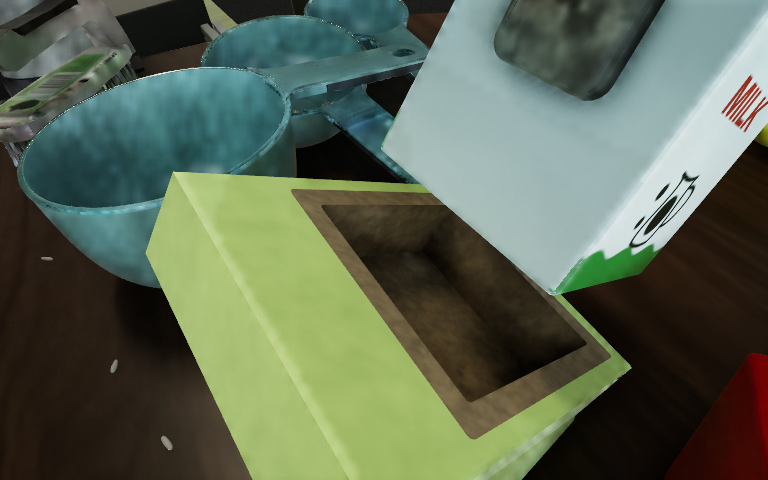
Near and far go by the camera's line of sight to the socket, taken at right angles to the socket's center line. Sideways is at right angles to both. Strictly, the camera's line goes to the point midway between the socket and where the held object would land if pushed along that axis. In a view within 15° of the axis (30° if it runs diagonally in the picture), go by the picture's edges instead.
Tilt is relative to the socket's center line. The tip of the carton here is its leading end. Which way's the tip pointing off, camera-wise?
Toward the camera.
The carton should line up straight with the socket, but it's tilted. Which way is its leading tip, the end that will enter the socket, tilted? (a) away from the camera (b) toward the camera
b
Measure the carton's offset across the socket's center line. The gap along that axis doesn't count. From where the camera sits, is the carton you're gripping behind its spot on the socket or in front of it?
Behind
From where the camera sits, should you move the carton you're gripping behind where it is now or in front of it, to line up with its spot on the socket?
In front
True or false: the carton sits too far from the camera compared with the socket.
True
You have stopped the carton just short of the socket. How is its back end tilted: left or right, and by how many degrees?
Left, 5°
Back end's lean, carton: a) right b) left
b
